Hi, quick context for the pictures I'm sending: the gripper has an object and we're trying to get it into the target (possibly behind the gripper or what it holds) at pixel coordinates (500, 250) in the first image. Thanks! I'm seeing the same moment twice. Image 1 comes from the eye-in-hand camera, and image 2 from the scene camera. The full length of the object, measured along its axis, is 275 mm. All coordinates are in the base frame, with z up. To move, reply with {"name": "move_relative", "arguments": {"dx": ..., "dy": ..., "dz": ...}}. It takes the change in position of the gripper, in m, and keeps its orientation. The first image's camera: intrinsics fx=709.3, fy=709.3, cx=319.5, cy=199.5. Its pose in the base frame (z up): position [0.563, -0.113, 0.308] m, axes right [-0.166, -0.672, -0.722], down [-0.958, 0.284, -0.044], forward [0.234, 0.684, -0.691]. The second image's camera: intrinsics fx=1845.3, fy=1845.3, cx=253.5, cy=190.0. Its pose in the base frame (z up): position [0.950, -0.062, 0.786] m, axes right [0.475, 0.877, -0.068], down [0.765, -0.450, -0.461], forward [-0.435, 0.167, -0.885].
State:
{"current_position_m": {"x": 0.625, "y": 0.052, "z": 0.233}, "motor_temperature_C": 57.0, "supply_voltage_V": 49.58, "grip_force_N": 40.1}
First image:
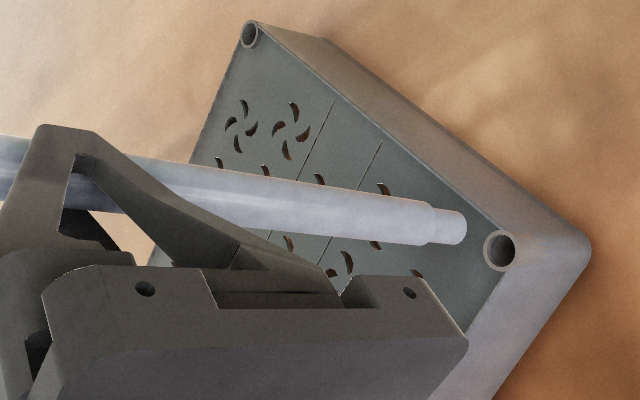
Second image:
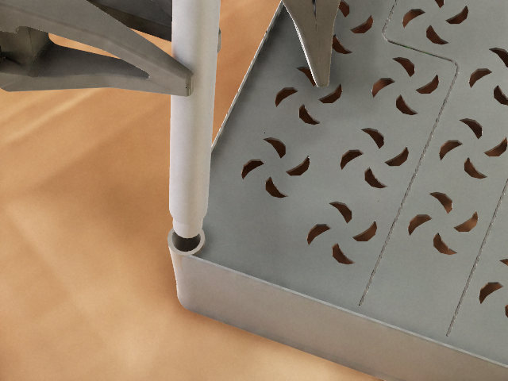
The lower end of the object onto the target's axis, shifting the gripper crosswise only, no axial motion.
{"name": "move_relative", "arguments": {"dx": -0.009, "dy": 0.000, "dz": 0.000}}

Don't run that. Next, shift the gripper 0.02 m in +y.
{"name": "move_relative", "arguments": {"dx": 0.000, "dy": 0.020, "dz": 0.000}}
